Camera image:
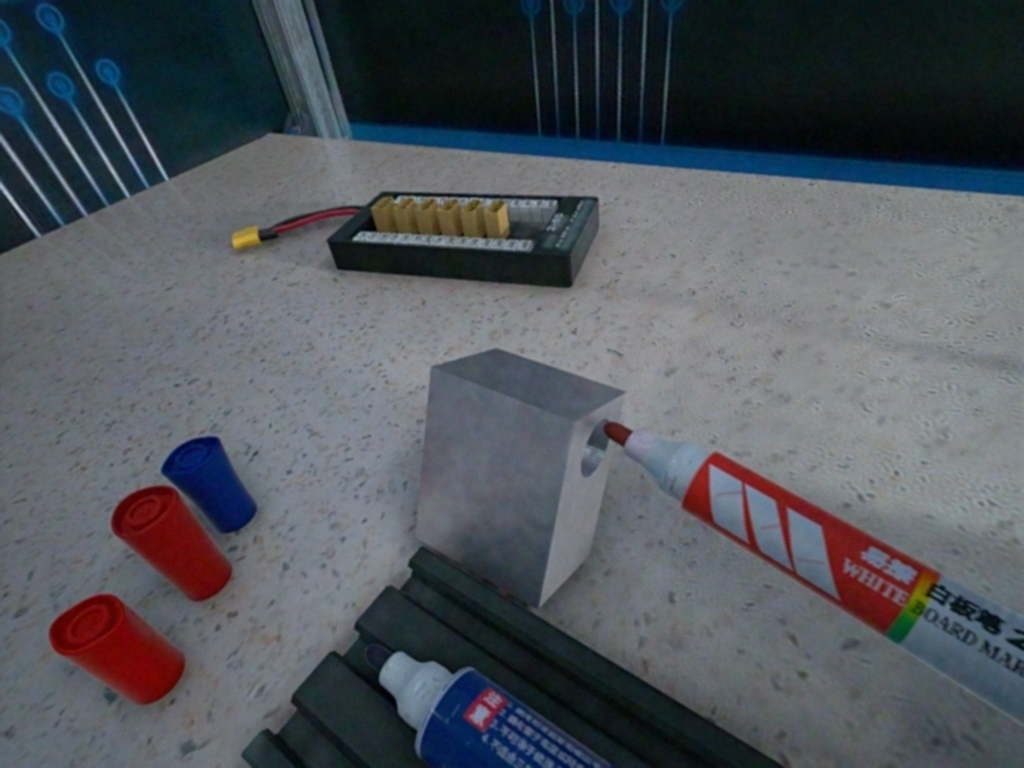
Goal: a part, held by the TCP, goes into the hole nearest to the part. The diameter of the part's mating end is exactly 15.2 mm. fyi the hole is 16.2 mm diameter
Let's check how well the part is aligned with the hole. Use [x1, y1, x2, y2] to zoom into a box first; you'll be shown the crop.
[530, 330, 830, 630]
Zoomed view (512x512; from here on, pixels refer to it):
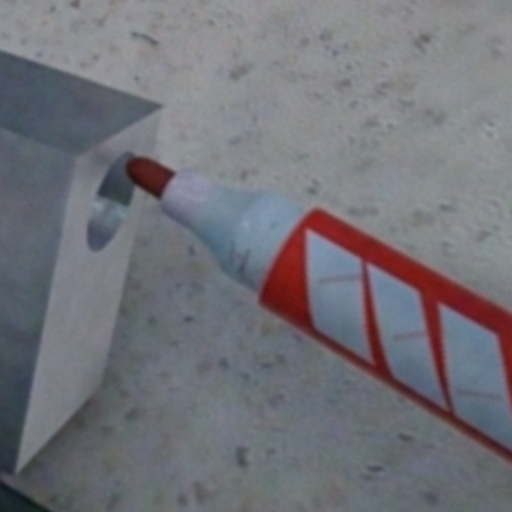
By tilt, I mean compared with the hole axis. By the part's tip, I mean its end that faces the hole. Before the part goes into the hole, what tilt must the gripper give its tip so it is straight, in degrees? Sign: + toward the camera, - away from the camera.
+4.0°
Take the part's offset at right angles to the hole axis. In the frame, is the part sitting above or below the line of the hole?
Above
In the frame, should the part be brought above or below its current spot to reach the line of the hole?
Below
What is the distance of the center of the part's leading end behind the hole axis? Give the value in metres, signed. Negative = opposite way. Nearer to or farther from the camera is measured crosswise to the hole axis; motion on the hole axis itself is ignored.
-0.005
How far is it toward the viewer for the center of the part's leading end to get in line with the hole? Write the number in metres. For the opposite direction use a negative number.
-0.005
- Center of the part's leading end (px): (127, 162)
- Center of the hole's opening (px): (113, 201)
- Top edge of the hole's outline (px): (132, 151)
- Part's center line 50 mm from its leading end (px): (472, 364)
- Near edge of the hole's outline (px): (95, 196)
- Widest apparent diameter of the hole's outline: 107 px
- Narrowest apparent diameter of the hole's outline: 35 px
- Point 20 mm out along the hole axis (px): (240, 252)
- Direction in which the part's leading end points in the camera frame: [-0.72, -0.43, 0.55]
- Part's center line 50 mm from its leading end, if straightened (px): (501, 303)
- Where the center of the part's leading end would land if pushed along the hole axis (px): (118, 159)
